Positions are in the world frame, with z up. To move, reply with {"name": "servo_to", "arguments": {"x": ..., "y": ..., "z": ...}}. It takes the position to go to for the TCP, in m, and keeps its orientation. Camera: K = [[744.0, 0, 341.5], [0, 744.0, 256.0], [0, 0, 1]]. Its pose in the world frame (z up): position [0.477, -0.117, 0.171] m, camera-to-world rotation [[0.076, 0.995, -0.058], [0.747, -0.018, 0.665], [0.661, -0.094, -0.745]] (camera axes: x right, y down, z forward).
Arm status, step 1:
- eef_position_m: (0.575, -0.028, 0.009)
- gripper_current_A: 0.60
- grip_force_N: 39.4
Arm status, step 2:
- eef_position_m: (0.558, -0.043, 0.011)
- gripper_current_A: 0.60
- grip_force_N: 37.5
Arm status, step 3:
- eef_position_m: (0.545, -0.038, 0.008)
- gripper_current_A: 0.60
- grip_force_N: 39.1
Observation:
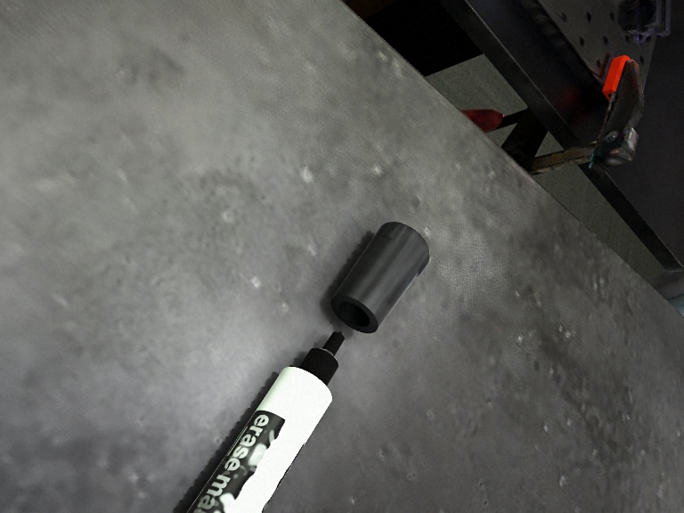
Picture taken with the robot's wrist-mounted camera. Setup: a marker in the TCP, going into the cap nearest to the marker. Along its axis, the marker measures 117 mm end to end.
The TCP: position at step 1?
(0.575, -0.028, 0.009)
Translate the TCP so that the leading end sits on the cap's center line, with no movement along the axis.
{"name": "servo_to", "arguments": {"x": 0.544, "y": -0.039, "z": 0.011}}
